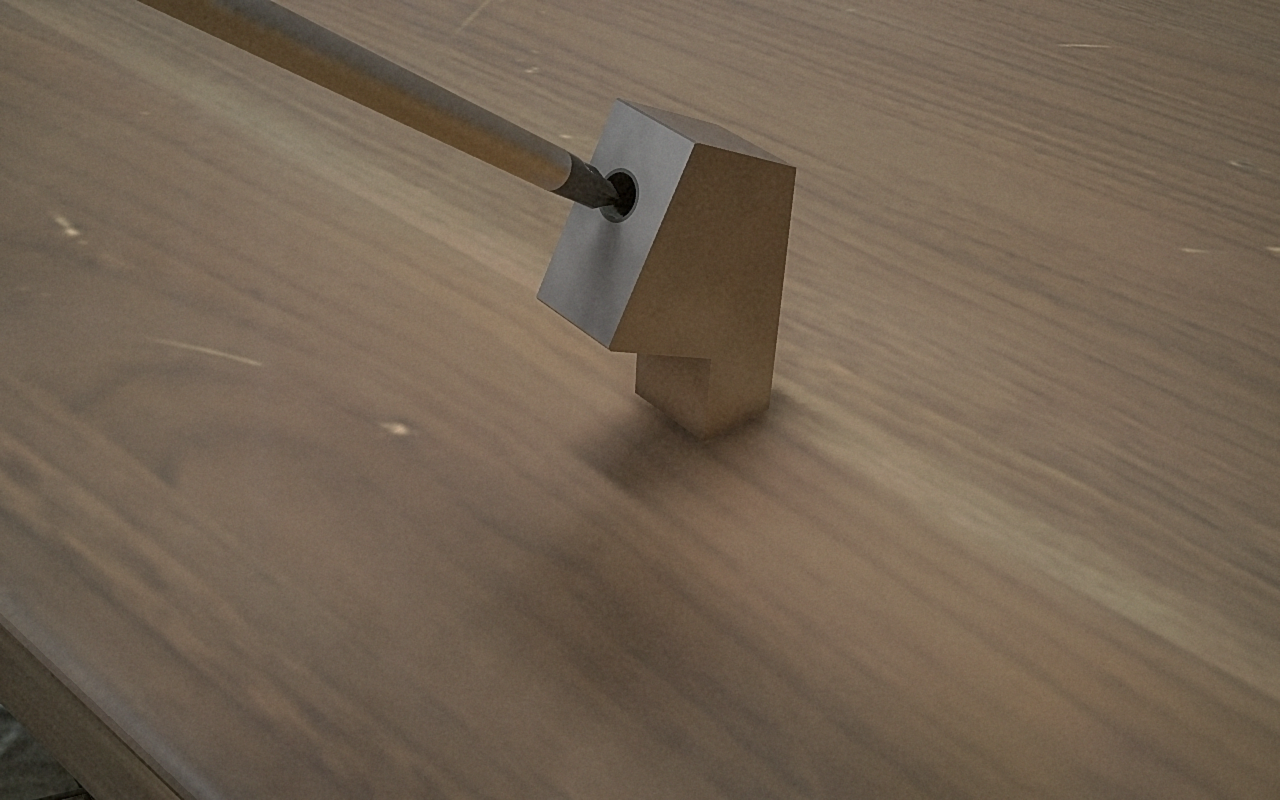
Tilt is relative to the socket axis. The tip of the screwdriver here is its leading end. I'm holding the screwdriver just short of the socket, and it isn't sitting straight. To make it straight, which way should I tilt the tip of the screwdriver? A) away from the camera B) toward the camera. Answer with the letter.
B

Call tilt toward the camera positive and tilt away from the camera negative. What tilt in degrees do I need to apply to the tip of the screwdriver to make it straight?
+3°

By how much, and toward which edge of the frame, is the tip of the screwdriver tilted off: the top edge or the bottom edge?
9° toward the bottom edge

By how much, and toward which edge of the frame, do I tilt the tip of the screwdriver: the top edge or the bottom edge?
9° toward the top edge
